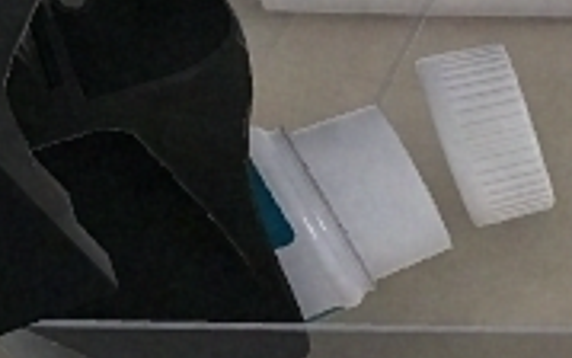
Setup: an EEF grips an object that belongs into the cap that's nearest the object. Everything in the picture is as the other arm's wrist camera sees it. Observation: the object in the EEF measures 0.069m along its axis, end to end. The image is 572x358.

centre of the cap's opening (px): (447, 146)
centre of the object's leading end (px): (413, 178)
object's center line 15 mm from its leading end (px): (339, 207)
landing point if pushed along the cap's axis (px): (452, 168)
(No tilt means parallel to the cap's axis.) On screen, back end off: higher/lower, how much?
Lower, 7°
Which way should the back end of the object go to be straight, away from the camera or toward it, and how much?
Away from the camera, 11 degrees.
